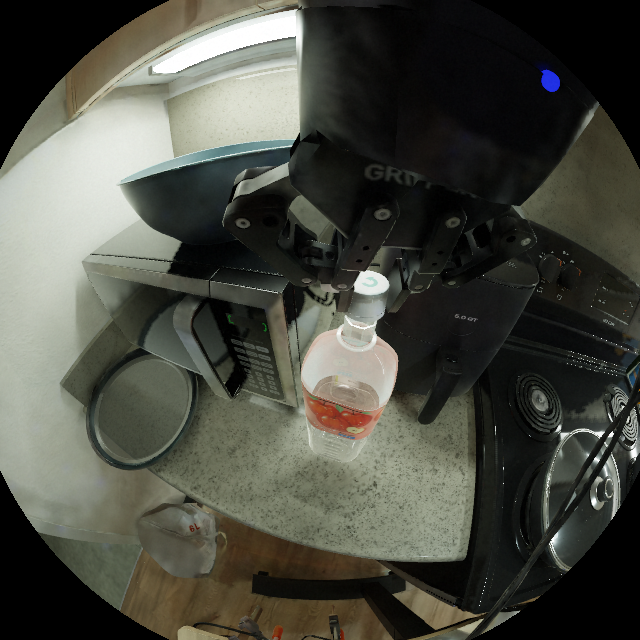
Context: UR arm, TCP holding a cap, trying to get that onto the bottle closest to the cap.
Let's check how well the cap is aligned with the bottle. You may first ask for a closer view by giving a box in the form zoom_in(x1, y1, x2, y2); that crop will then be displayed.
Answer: zoom_in(300, 260, 400, 360)
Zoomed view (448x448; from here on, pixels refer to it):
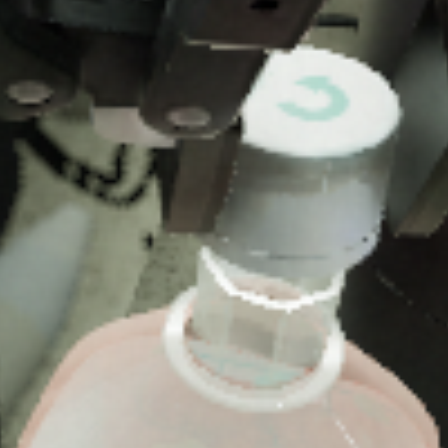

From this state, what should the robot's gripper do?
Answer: It's lined up and straight, so push it straight on.
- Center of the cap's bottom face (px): [283, 214]
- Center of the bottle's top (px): [276, 255]
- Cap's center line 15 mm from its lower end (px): [294, 139]
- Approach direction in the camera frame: [-0.01, 0.71, 0.71]
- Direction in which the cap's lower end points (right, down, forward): [0.00, 0.72, 0.69]
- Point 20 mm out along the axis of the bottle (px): [293, 161]
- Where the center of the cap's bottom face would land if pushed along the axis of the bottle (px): [276, 256]
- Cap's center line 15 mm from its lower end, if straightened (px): [296, 140]
